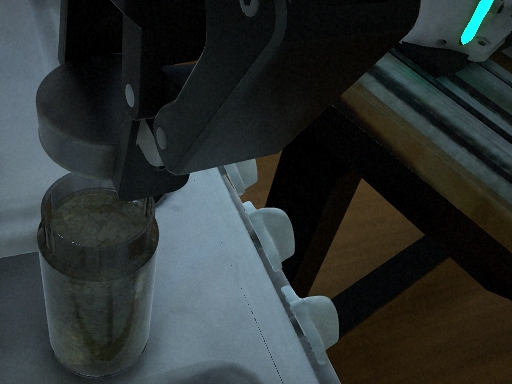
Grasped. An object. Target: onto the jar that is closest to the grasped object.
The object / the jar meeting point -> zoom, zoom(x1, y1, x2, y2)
zoom(0, 10, 270, 280)
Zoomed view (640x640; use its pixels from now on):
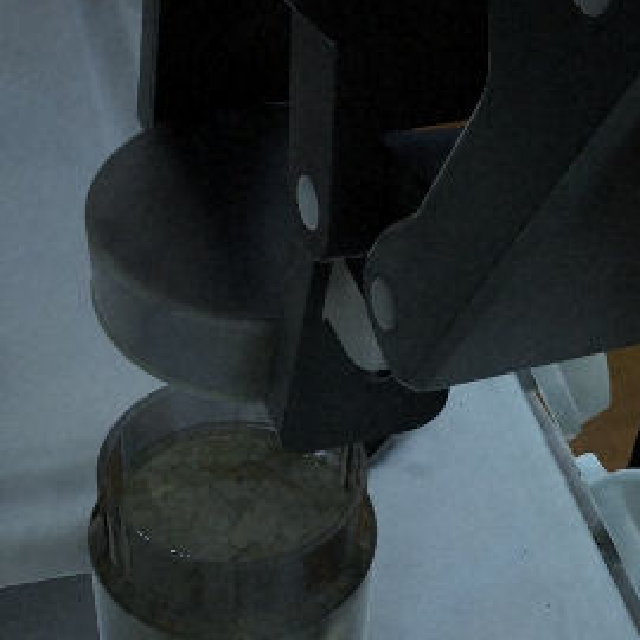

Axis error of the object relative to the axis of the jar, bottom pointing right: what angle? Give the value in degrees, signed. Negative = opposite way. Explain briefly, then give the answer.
Bottom at (273, 284)
10 mm back along its center line: (271, 225)
If it were straight, that would be at (274, 225)
The difference has a component of 3.2 px left
At about 8.06 px/mm, that's 3.2 / 8.06 = 0.4 mm
Its rear end leans asin(0.4 / 10) = 2° that way, so its bottom points right
Final answer: 2

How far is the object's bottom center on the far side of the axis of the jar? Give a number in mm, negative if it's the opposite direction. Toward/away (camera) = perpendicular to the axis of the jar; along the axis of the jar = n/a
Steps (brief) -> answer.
Bottom at (273, 284), jar at (235, 464)
Gap along the axis ≈ 32.7 mm
Pushed straight on, it lands at (270, 448)
Its miss has a component of 16.9 px away from the camera
Scale that way ≈ 5.1 px/mm
Offset = 16.9 / 5.1 = 3.3 mm
Final answer: 3.3

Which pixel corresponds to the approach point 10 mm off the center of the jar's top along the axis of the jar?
(234, 418)

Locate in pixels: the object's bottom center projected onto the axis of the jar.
(233, 300)
